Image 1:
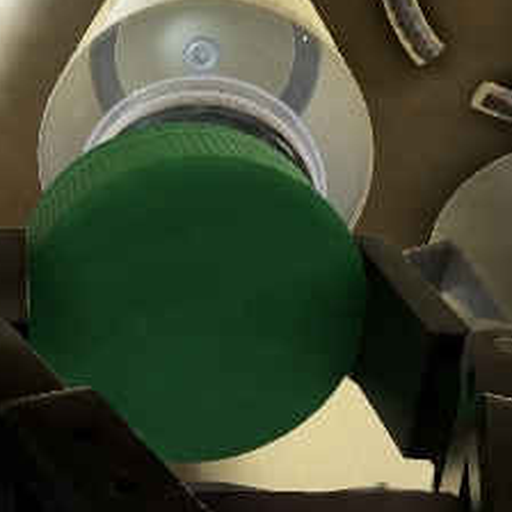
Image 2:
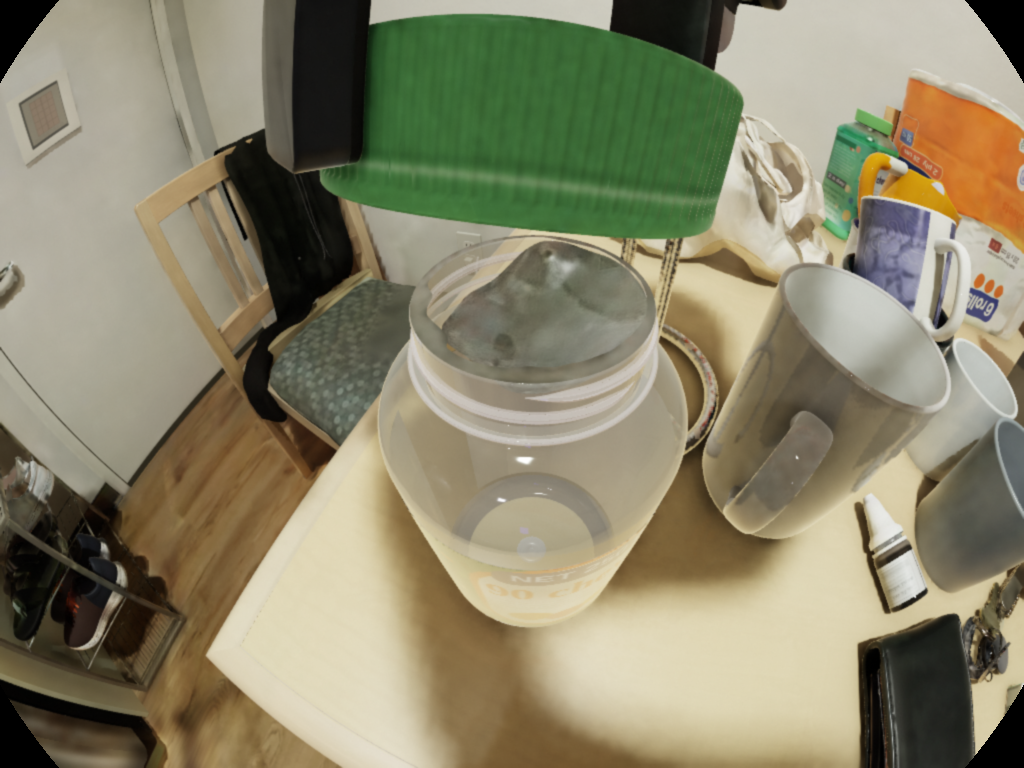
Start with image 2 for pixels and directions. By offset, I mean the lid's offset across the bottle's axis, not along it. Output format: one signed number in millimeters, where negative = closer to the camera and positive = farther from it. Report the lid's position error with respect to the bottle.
-3.8
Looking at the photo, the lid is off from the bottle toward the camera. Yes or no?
Yes
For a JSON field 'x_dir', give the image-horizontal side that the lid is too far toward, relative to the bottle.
left
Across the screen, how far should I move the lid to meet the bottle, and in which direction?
1.8 mm to the right
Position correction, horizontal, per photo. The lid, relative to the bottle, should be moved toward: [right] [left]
Right
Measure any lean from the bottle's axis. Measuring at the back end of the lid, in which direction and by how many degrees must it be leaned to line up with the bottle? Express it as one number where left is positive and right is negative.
+8°
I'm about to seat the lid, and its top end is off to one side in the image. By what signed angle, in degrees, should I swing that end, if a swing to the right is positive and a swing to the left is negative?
-8°
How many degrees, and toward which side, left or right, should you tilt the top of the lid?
8 degrees, left
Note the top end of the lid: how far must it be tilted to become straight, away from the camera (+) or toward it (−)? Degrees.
-9°
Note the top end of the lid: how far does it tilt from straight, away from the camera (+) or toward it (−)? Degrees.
9°
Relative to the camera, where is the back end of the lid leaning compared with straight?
Away from the camera
